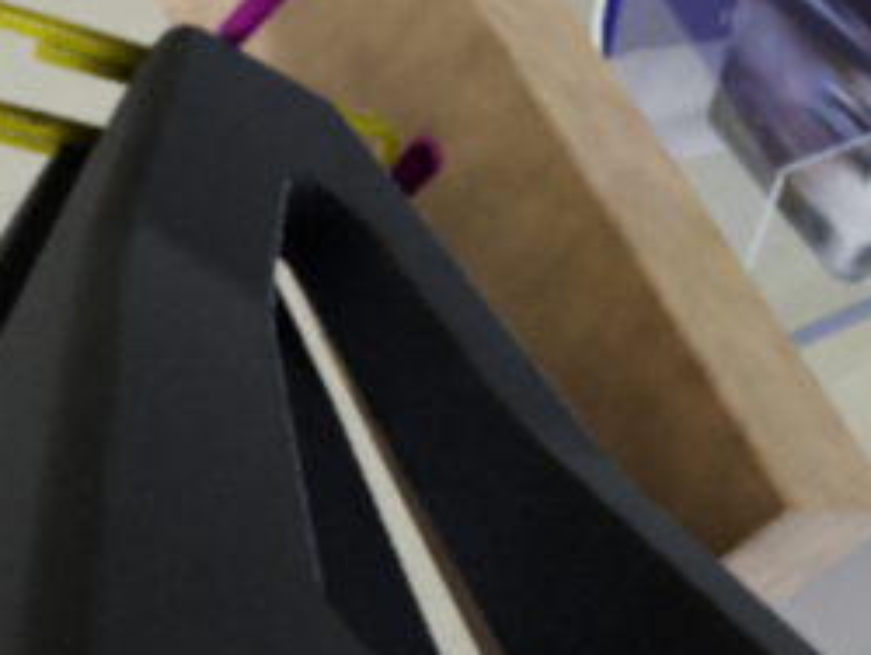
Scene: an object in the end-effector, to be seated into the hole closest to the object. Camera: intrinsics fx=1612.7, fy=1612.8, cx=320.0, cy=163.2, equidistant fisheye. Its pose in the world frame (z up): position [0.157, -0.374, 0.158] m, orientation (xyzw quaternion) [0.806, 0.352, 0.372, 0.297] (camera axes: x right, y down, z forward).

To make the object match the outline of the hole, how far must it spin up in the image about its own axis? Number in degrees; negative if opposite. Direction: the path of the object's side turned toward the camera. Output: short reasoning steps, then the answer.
Across its leading end, its midline runs from (346, 204) to (410, 148)
Matched to the hole, that would run from (347, 206) to (408, 145)
So it's rolled about 4° down in the image
Answer: 4
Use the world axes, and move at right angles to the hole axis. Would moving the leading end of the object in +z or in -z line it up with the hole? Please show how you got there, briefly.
Move down in the image ≈ 1.9 mm, along [0.20, -0.77, 0.61]
Move away from the camera ≈ 3.4 mm, along [0.15, -0.59, -0.79]
z: 1.9 × 0.61 + 3.4 × -0.79 = -1.5 mm
Answer: -z
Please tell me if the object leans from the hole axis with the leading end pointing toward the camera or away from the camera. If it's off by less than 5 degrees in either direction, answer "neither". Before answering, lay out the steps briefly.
Leading end at (378, 176)
30 mm back along its center line: (79, 97)
If it were straight, that would be at (83, 89)
The difference has a component of 1.8 px away from the camera
At about 9.52 px/mm, that's 1.8 / 9.52 = 0.2 mm
Its back end leans asin(0.2 / 30) = 0° that way
Answer: neither
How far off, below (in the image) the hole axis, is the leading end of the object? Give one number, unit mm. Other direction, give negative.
-1.9
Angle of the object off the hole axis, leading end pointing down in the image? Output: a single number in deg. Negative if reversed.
-1
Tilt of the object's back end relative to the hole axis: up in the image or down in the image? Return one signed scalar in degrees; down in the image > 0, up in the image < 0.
1
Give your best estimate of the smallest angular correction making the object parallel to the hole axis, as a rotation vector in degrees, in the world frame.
[0, 0, -1]
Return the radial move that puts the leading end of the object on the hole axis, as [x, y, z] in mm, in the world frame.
[0.9, -3.5, -1.6]
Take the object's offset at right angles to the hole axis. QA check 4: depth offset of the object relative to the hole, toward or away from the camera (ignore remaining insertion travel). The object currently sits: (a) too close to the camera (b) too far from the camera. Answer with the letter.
a
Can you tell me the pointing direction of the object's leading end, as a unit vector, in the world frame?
[0.96, 0.27, -0.01]
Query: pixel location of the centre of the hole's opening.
(378, 202)
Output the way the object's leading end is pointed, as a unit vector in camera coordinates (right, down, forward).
[0.67, 0.18, 0.72]
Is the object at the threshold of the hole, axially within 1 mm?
no
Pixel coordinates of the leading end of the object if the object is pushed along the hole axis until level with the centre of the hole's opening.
(416, 188)
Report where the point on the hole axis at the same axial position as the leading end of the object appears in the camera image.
(339, 191)
